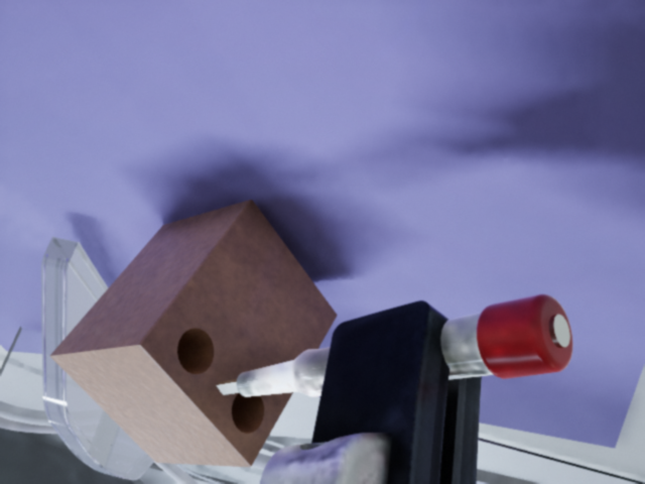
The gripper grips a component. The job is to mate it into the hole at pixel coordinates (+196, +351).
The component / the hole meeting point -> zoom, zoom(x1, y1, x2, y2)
zoom(130, 274, 340, 484)
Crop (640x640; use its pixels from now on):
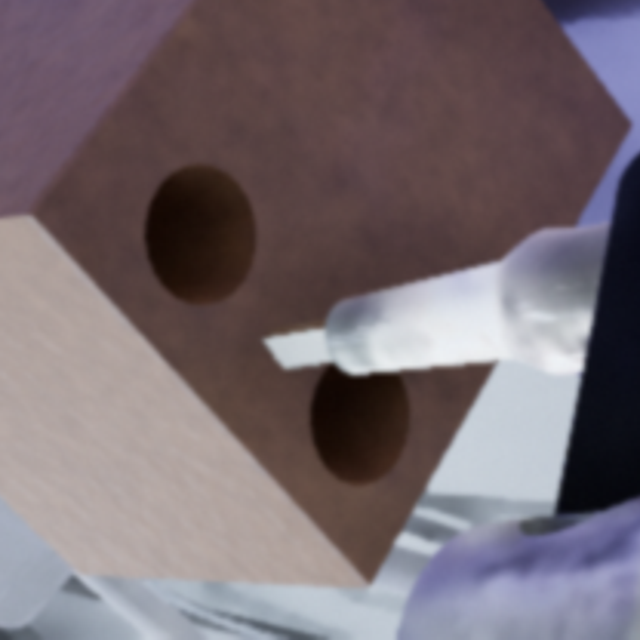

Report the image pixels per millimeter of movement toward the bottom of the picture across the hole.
13.7

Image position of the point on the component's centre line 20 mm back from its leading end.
(466, 317)

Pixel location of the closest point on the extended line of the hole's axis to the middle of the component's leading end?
(243, 230)

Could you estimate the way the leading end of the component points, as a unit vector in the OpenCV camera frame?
[-0.72, 0.23, 0.65]

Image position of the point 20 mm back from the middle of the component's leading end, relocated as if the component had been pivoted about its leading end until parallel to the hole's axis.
(472, 339)

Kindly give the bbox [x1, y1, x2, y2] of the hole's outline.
[144, 163, 256, 305]

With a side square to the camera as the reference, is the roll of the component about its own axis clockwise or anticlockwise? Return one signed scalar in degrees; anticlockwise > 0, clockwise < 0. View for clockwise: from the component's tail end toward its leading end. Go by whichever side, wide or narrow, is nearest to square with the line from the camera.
34

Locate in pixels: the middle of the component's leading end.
(276, 349)

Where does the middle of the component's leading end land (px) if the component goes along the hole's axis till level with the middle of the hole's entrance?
(234, 351)

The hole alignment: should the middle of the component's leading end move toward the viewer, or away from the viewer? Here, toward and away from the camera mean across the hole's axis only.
Toward

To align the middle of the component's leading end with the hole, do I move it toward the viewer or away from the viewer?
Toward

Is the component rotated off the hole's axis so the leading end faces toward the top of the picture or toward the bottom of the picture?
Down

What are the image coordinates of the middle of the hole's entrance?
(201, 234)
